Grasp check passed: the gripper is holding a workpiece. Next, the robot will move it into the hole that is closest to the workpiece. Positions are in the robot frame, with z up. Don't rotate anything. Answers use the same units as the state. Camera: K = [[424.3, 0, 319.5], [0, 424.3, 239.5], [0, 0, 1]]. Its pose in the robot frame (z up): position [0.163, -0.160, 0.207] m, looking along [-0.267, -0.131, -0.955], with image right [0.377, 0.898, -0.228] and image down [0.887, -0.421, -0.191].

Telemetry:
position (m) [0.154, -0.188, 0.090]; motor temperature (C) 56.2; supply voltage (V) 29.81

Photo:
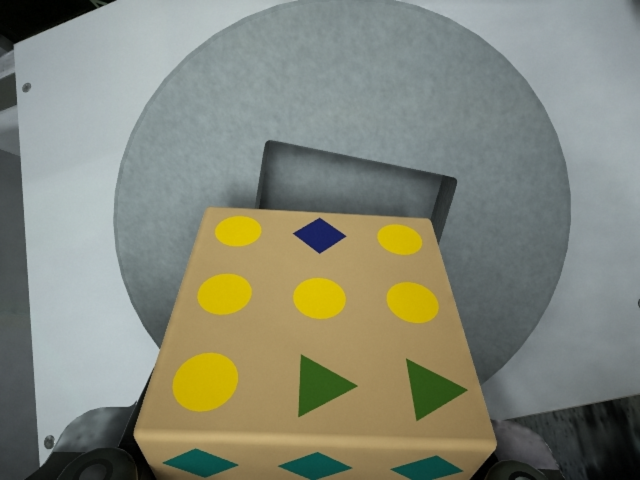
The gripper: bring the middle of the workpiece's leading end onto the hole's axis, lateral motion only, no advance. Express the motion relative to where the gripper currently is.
[-0.001, 0.011, 0.001]

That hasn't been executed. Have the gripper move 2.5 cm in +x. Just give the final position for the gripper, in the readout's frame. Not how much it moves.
[0.179, -0.188, 0.090]
